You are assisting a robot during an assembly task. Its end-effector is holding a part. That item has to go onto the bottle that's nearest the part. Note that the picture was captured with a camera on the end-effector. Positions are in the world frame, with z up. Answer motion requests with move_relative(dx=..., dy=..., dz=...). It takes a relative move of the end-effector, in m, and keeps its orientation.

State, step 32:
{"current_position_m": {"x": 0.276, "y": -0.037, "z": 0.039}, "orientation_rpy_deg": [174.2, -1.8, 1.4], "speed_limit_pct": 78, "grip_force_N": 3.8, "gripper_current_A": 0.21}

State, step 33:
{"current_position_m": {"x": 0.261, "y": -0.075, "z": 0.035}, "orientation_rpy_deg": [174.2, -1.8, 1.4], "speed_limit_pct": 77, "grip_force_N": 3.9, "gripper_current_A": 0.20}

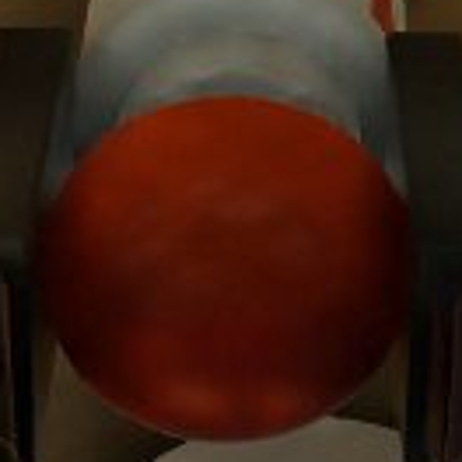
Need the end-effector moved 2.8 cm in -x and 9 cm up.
move_relative(dx=-0.028, dy=0.000, dz=0.090)
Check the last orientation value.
[174.2, -1.8, 1.4]
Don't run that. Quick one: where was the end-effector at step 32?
{"x": 0.276, "y": -0.037, "z": 0.039}
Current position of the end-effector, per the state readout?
{"x": 0.261, "y": -0.075, "z": 0.035}
